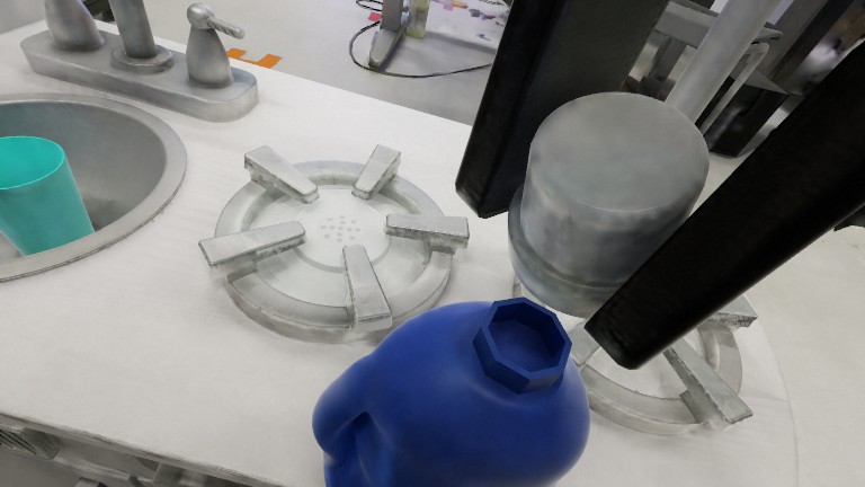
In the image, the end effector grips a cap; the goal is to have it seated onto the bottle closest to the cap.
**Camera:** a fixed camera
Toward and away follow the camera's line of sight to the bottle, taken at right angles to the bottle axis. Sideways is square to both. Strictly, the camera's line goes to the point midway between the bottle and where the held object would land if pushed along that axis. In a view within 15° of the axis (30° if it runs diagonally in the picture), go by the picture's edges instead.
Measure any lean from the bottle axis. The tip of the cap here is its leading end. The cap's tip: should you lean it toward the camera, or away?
toward
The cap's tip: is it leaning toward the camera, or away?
away
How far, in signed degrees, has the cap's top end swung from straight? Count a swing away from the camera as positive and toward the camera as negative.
-26°
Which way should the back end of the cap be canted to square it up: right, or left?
It should be canted right.
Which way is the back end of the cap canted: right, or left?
It's canted left.
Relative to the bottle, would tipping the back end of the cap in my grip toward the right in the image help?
Yes
